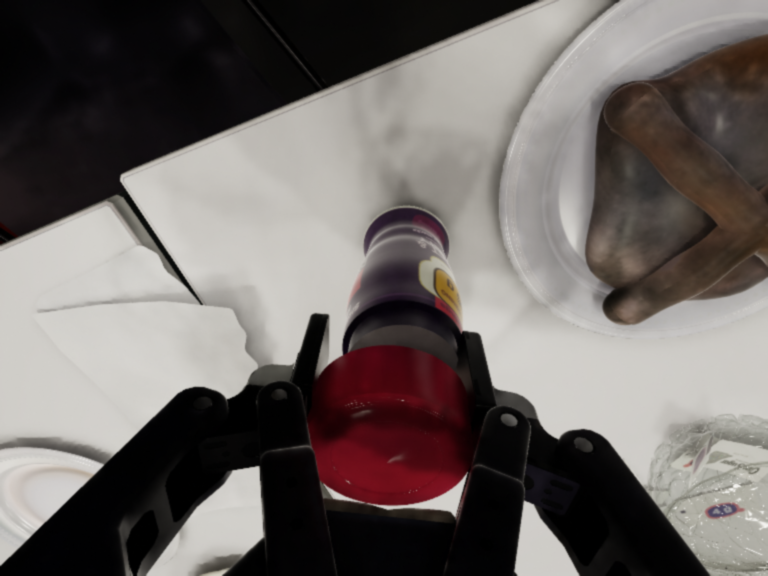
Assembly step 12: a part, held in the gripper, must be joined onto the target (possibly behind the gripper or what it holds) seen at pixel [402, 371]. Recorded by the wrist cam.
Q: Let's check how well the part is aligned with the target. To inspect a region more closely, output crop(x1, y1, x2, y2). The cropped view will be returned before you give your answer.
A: crop(280, 300, 490, 510)
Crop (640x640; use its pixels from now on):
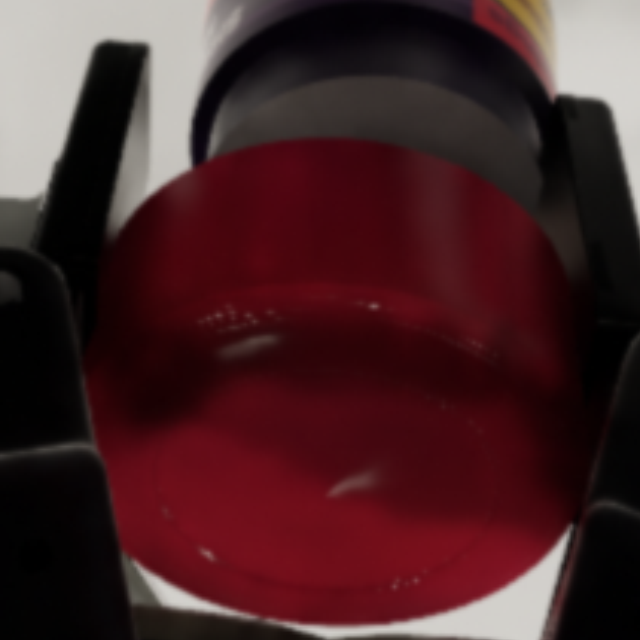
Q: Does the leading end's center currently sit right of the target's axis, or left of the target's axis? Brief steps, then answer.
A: Leading end at (334, 317), target at (372, 218)
Gap along the axis ≈ 19.1 mm
Pushed straight on, it lands at (341, 200)
Its miss has a component of 32.2 px left
Scale that way ≈ 8.34 px/mm
Offset = 32.2 / 8.34 = 3.9 mm
Final answer: Left
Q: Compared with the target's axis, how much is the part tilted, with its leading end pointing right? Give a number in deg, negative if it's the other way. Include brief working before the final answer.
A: Leading end at (334, 317)
20 mm back along its center line: (326, 475)
If it were straight, that would be at (325, 471)
The difference has a component of 1.5 px right
At about 10.53 px/mm, that's 1.5 / 10.53 = 0.1 mm
Its back end leans asin(0.1 / 20) = 0° that way
Final answer: 0
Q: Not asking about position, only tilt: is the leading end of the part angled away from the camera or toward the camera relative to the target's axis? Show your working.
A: Leading end at (334, 317)
20 mm back along its center line: (326, 475)
If it were straight, that would be at (325, 471)
The difference has a component of 4.1 px away from the camera
At about 7.03 px/mm, that's 4.1 / 7.03 = 0.6 mm
Its back end leans asin(0.6 / 20) = 2° that way, so its leading end points toward the camera
Final answer: Toward
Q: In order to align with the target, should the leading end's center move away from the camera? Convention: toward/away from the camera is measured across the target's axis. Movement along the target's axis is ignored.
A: Yes
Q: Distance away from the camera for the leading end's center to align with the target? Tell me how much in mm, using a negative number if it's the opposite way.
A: 2.6
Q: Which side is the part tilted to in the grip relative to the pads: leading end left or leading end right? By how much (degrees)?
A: 0°
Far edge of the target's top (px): (366, 344)
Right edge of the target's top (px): (549, 227)
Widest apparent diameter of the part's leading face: 472 px
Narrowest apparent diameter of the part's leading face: 332 px
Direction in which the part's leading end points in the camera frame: [0.05, -0.53, 0.84]
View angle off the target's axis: 41°
